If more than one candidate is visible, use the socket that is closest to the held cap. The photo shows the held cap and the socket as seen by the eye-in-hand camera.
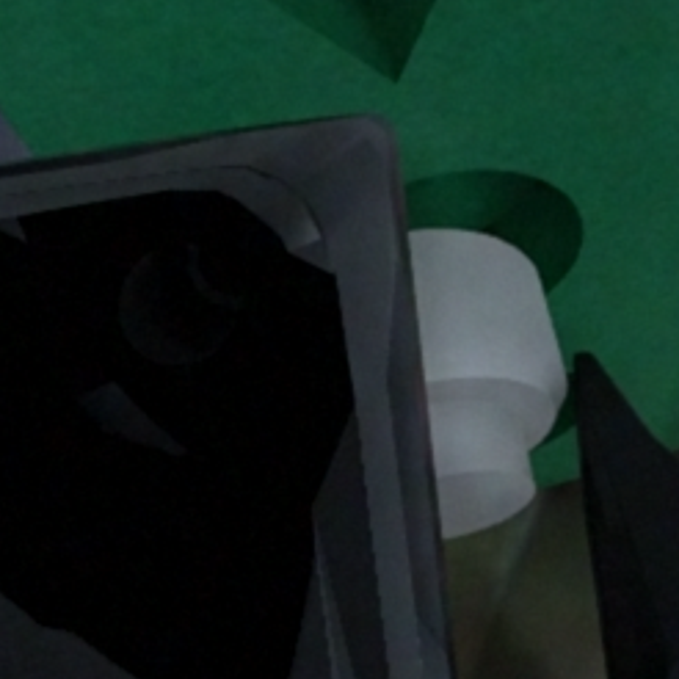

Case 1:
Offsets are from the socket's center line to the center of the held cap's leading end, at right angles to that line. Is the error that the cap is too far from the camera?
Yes
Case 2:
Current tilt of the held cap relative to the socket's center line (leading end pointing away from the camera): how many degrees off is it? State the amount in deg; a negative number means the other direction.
0
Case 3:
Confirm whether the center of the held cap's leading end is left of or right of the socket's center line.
Left
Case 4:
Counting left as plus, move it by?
-9 mm
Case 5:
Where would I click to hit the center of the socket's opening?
[449, 264]
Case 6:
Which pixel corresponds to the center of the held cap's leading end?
[405, 317]
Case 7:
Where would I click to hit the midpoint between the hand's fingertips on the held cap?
[427, 393]
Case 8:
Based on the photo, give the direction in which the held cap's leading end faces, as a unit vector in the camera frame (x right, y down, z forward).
[-0.18, -0.83, 0.53]
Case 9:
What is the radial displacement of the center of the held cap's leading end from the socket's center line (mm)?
9
